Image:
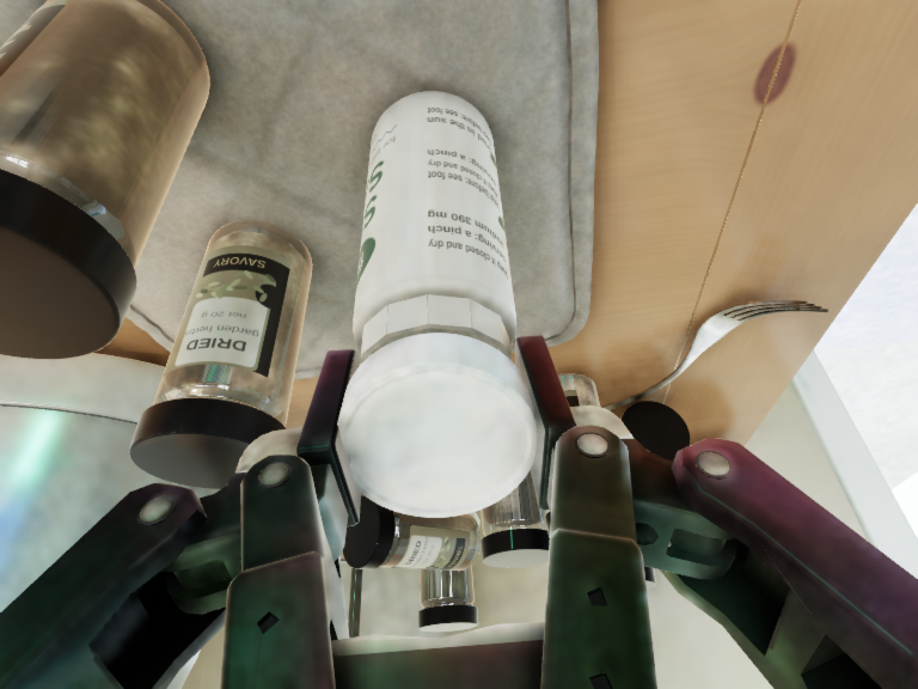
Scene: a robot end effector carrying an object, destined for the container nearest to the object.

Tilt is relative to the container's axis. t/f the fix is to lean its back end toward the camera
false

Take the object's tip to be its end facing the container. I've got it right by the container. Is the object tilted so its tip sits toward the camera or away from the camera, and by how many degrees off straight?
Tip away from the camera, 23°
